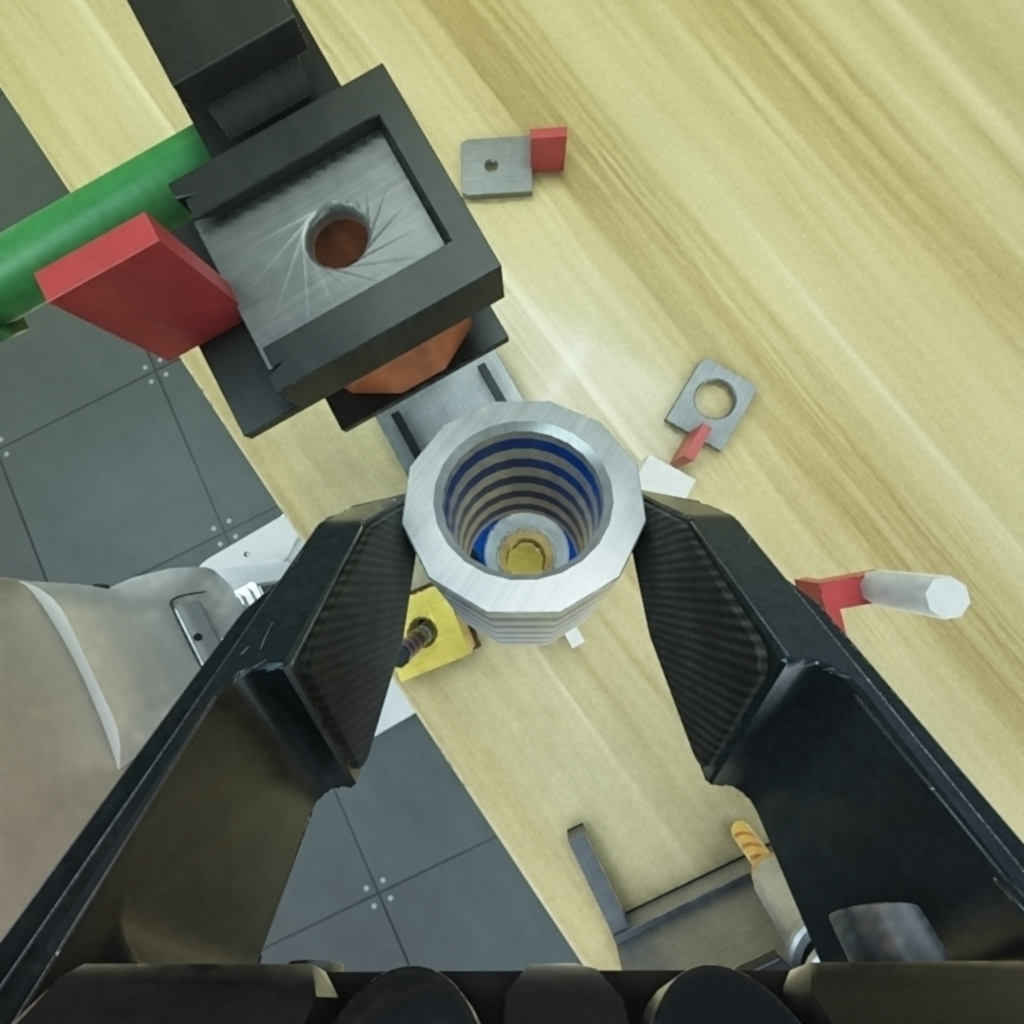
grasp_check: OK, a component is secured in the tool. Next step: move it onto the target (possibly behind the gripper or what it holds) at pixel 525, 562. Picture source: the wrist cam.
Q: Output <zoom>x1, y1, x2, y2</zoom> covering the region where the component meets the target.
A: <zoom>420, 430, 650, 660</zoom>
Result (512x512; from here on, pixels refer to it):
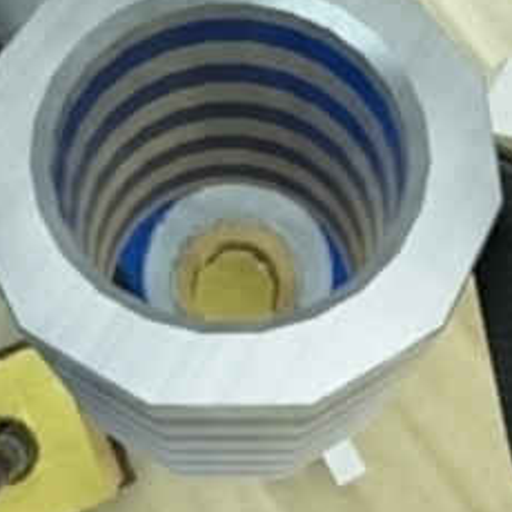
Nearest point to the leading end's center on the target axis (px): x=233, y=299
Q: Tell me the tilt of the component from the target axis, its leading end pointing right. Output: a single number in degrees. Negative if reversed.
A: -1
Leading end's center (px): x=230, y=297
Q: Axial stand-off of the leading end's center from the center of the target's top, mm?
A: Can't tell exactly when looking along the axis: probably 3 to 16 mm. A side view would help.
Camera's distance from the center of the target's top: 12.7 cm
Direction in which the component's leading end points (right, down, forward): [0.03, 0.43, 0.90]
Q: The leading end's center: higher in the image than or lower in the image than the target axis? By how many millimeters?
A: Higher, 0.3 mm
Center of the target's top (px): x=234, y=294
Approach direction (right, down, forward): [0.04, 0.06, 1.00]
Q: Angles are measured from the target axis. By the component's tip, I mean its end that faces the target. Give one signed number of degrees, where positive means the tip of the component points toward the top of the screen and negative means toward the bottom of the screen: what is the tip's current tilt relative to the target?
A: -22
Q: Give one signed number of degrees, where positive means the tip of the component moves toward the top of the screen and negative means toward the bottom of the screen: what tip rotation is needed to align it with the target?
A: 22
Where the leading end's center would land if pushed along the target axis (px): x=231, y=292
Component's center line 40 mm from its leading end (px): x=228, y=160
